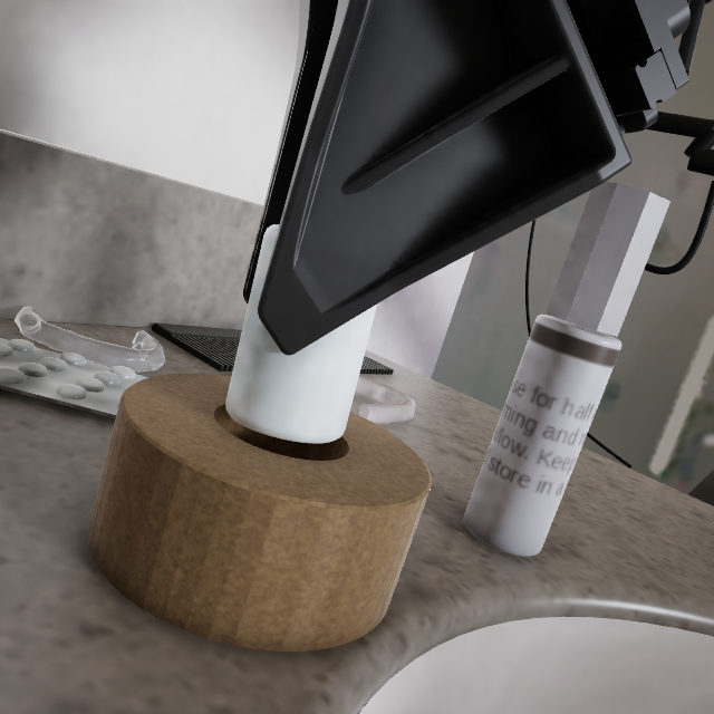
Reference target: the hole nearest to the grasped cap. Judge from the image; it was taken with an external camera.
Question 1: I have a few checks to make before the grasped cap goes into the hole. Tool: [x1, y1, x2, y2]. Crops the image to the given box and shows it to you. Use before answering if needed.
[130, 310, 390, 570]
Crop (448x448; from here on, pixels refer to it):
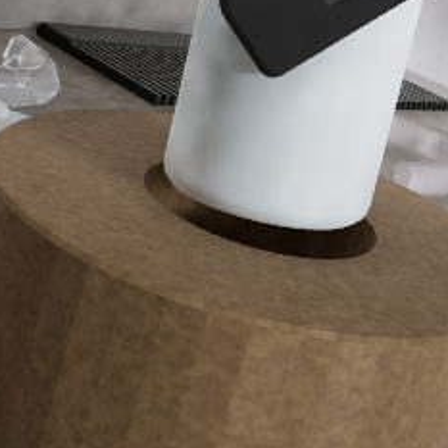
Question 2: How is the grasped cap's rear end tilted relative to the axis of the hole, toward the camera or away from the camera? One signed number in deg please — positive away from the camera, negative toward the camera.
3
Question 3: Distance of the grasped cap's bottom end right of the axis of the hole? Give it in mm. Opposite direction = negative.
-0.1
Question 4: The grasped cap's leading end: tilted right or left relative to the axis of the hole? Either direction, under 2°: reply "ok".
Right
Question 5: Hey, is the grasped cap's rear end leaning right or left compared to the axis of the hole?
Left
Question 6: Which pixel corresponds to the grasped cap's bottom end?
x=264, y=197
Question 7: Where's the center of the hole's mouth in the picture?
x=262, y=205
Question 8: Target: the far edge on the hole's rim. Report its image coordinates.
x=272, y=172
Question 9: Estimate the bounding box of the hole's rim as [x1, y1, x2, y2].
[144, 158, 377, 259]
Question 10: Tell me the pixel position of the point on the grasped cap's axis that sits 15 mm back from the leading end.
x=288, y=96
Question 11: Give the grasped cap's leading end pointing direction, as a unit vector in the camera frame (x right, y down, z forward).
[-0.25, 0.96, 0.14]
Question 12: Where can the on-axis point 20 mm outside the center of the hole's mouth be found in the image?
x=301, y=75
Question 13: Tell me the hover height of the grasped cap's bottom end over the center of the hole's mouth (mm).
1.6 mm
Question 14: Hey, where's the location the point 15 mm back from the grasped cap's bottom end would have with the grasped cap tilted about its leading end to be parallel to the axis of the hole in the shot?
x=293, y=99
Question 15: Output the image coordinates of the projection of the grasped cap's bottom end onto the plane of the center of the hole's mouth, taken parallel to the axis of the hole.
x=261, y=207
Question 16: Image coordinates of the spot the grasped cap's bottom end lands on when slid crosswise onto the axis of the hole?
x=265, y=195
